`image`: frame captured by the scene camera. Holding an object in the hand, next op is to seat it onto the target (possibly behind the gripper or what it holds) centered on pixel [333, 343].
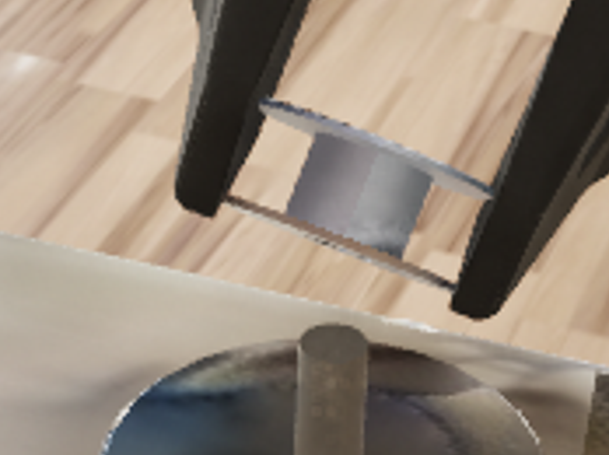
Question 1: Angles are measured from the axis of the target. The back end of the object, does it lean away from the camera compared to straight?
Yes
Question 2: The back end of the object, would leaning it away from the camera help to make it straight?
No
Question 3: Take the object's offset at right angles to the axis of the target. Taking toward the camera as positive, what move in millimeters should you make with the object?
0.9 mm
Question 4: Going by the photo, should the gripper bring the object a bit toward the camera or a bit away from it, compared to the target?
A bit toward the camera, 0.9 mm.
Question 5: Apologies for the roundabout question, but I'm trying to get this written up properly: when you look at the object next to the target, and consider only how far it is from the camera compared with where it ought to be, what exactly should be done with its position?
Move it closer to the camera
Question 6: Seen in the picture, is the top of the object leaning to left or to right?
right
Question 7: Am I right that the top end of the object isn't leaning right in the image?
No
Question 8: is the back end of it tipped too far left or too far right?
right
